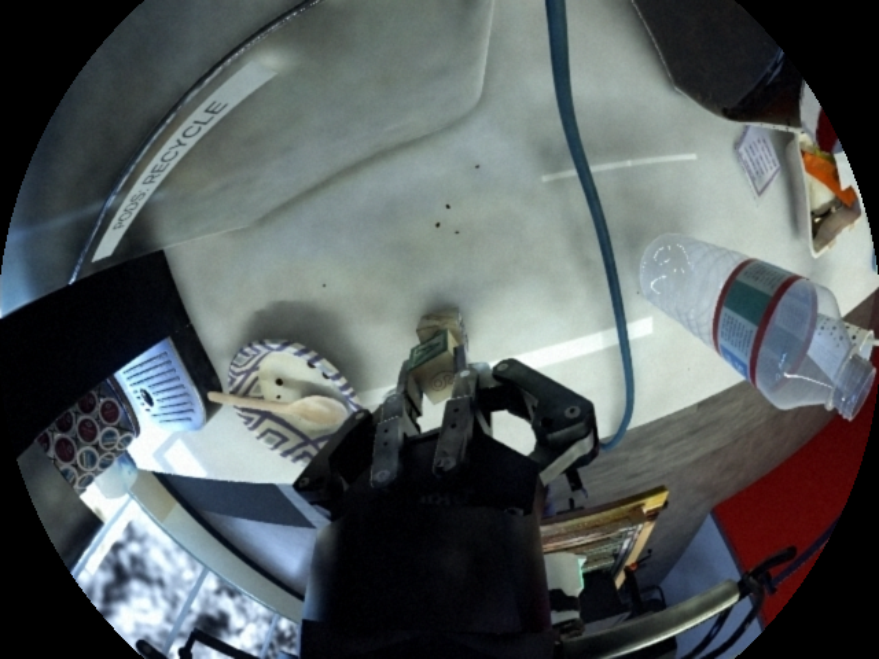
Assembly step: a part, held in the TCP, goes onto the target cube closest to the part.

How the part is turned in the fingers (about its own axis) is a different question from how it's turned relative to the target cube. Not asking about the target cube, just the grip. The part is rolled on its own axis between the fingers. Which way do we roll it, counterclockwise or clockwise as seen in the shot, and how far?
Clockwise, 8°

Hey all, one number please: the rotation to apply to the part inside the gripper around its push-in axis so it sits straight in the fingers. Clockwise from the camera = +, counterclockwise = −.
8°

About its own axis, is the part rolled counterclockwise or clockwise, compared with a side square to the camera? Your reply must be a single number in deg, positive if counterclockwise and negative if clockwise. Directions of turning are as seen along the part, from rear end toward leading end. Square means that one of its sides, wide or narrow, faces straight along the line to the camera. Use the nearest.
34

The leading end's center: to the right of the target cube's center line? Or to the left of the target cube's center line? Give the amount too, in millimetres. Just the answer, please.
left, 0.2 mm

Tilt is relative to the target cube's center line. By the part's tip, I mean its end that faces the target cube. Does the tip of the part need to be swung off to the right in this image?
Yes.

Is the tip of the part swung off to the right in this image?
No.

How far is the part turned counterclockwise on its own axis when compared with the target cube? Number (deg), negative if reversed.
16

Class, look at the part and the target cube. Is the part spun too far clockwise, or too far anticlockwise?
anticlockwise

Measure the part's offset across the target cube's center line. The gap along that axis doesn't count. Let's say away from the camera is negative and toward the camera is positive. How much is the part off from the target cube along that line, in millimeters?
-5.8 mm
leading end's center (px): (440, 355)
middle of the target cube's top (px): (442, 344)
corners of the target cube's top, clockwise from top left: (415, 329), (458, 319), (468, 358), (428, 367)
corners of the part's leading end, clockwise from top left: (410, 348), (447, 327), (470, 362), (434, 380)
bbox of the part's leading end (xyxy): [410, 327, 470, 380]
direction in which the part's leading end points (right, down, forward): [0.02, -0.41, 0.91]
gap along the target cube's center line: 5.4 mm
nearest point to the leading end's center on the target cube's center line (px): (442, 348)
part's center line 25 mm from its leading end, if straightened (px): (437, 374)
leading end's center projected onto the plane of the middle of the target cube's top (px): (441, 351)
